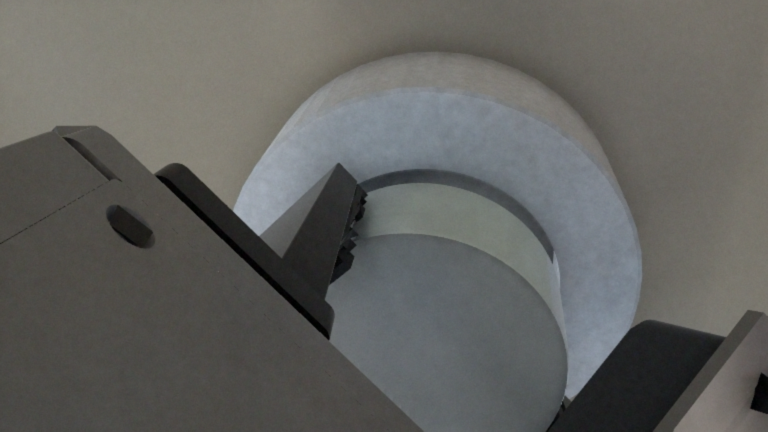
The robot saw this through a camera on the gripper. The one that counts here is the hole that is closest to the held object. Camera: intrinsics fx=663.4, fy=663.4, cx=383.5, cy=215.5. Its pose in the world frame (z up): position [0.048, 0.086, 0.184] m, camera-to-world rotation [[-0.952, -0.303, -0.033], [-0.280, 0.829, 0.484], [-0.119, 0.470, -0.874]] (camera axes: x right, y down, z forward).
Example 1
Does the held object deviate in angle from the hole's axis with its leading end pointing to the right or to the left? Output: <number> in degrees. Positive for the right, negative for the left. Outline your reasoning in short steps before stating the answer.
Leading end at (424, 305)
20 mm back along its center line: (416, 350)
If it were straight, that would be at (419, 355)
The difference has a component of 3.0 px to the left
At about 4.26 px/mm, that's 3.0 / 4.26 = 0.7 mm
Its tail end leans asin(0.7 / 20) = 2° that way, so its leading end points to the right
So: 2
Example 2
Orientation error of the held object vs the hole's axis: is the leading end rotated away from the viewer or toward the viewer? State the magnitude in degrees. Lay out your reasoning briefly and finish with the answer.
If it were straight, the held object would be seen about 36° from end-on
It's seen about 32° from end-on
Its tail end leans 36 - 32 = 4° toward the viewer, so its leading end points away from the viewer
So: 4° away
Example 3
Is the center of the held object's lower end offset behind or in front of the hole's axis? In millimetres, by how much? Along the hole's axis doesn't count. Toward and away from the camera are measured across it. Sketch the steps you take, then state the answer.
Leading end at (424, 305), hole at (426, 287)
Gap along the axis ≈ 8.2 mm
Pushed straight in, it lands at (426, 287)
Its miss has a component of 0.2 px away from the viewer
Scale that way ≈ 3.03 px/mm
Offset = 0.2 / 3.03 = 0.1 mm
So: 0.1 mm behind
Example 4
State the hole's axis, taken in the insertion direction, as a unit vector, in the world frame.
[0.00, 0.00, -1.00]
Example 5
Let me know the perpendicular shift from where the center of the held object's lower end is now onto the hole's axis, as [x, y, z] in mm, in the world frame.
[0.1, 0.0, 0.0]
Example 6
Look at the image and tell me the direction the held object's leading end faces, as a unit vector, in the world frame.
[-0.05, 0.06, -1.00]
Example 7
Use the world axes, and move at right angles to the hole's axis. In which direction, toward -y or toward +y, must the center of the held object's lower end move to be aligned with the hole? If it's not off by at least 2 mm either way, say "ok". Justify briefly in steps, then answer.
Move to the right ≈ -0.1 mm, along [-0.97, -0.22, 0.00]
Move away from the viewer ≈ -0.1 mm, along [-0.22, 0.97, 0.00]
y: -0.1 × -0.22 + -0.1 × 0.97 = -0.1 mm
So: ok
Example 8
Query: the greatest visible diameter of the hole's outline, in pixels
261
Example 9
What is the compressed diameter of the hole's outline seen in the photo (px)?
216
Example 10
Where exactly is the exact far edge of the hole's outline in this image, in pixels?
(415, 385)
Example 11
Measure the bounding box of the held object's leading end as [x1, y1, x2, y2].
[296, 182, 560, 411]
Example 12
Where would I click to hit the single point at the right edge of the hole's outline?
(557, 303)
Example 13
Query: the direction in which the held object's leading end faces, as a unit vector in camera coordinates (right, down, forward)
[0.15, -0.40, 0.90]
